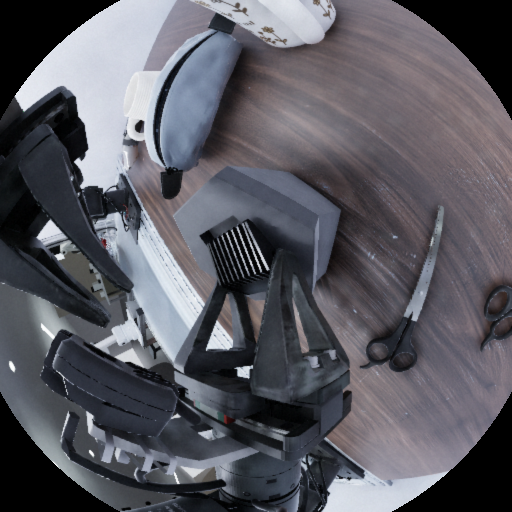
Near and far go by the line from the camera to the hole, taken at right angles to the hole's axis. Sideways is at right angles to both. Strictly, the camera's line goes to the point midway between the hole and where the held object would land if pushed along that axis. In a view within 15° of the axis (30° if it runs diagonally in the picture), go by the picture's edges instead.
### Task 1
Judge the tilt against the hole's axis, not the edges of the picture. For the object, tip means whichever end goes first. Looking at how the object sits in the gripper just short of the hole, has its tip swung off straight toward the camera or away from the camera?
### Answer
Its tip has swung 6° away from the camera.

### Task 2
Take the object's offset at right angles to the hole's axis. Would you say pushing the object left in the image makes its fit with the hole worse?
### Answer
No

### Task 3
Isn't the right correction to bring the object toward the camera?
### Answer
No

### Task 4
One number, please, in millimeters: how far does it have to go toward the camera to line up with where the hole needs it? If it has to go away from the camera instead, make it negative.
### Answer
-10.7 mm

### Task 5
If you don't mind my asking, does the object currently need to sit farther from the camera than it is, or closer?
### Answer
farther
